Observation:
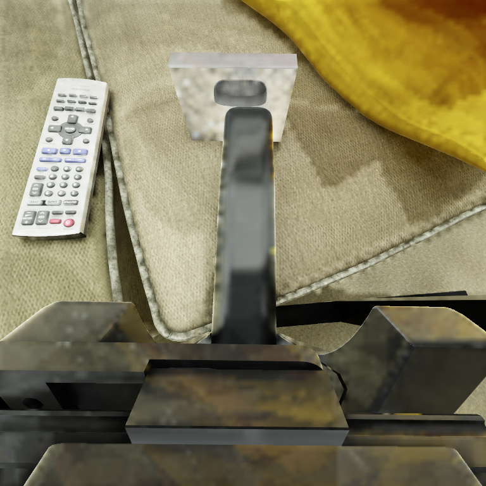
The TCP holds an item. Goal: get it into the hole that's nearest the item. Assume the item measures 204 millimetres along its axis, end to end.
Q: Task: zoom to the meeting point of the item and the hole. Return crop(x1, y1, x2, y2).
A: crop(160, 60, 400, 300)
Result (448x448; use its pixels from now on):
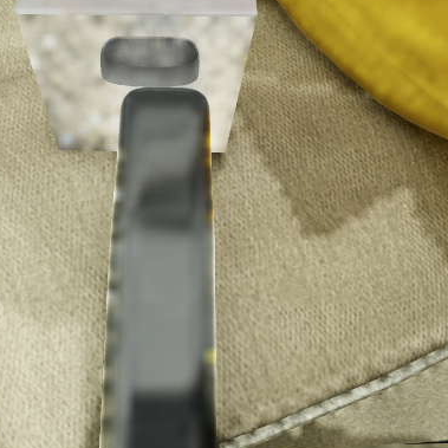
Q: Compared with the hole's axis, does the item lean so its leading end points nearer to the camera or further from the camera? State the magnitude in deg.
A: nearer, 8 degrees
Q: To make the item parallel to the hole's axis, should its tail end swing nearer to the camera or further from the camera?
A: nearer
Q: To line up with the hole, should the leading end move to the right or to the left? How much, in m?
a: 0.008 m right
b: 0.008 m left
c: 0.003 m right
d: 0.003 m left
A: b
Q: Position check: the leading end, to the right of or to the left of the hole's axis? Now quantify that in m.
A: right, 0.008 m
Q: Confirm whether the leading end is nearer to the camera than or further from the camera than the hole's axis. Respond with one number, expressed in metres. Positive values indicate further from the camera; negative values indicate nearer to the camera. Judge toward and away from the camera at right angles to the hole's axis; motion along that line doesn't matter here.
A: 0.015
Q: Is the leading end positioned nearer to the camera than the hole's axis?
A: no
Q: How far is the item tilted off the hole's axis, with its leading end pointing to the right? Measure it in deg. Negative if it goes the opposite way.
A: 0
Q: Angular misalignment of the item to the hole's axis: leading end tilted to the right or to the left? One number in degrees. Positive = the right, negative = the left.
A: 0
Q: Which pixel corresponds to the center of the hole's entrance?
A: [149, 63]
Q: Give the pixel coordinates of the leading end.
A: [165, 99]
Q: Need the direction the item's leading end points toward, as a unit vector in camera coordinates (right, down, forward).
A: [0.02, -0.99, 0.15]
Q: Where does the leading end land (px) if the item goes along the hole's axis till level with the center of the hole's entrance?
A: [165, 95]
